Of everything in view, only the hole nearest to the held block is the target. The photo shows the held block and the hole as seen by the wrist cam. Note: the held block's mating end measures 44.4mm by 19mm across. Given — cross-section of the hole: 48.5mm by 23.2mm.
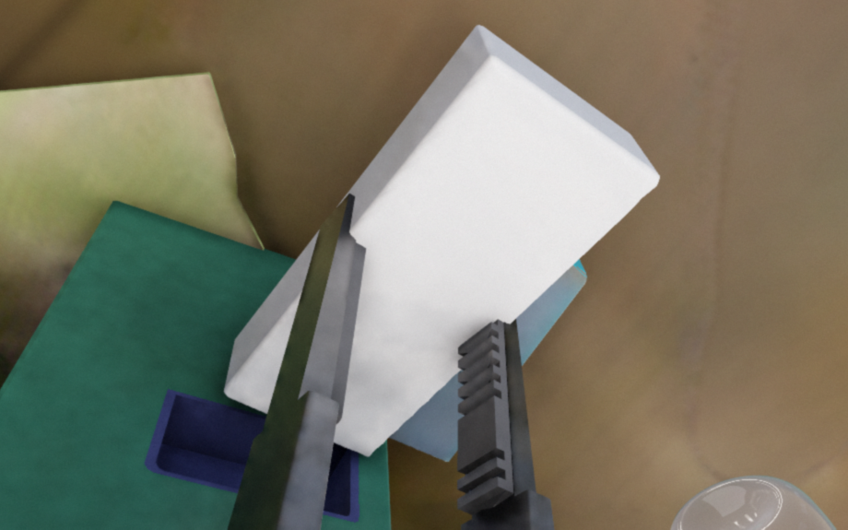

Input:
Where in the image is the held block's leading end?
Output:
[299, 402]

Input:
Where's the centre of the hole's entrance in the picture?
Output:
[261, 454]

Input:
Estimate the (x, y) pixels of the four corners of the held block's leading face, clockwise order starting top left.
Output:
[231, 344], [367, 405], [368, 459], [220, 398]

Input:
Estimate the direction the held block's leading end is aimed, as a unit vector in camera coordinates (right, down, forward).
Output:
[-0.58, 0.68, 0.44]

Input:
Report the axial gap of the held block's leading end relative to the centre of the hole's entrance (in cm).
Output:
0.57

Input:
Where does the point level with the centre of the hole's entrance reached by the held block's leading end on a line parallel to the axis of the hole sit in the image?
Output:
[292, 415]

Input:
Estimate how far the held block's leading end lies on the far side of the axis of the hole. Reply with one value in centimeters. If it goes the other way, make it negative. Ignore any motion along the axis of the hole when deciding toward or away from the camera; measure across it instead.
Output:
1.68

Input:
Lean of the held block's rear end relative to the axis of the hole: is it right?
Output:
yes

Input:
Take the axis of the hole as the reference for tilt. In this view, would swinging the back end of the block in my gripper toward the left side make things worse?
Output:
No

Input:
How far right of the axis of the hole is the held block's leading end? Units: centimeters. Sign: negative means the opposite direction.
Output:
0.24

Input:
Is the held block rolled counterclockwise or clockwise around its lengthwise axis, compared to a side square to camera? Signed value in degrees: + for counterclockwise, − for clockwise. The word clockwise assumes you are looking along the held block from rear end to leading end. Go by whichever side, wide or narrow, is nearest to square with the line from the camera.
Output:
27
